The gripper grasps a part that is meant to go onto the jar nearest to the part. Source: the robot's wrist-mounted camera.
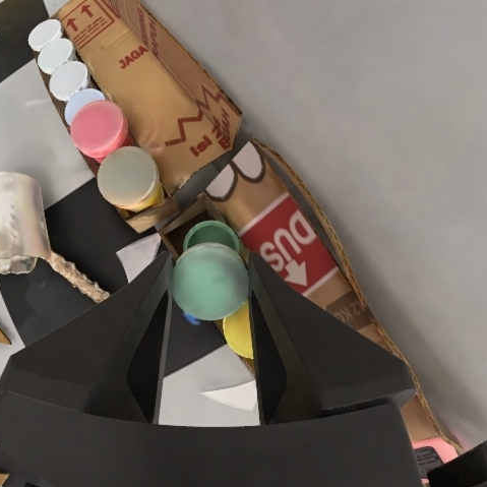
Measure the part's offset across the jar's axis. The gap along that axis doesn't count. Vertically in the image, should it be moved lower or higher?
Higher
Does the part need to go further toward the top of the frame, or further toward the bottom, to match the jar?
Further toward the top
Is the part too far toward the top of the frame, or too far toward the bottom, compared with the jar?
Too far toward the bottom
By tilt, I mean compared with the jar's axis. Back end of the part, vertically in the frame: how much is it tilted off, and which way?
14°, down
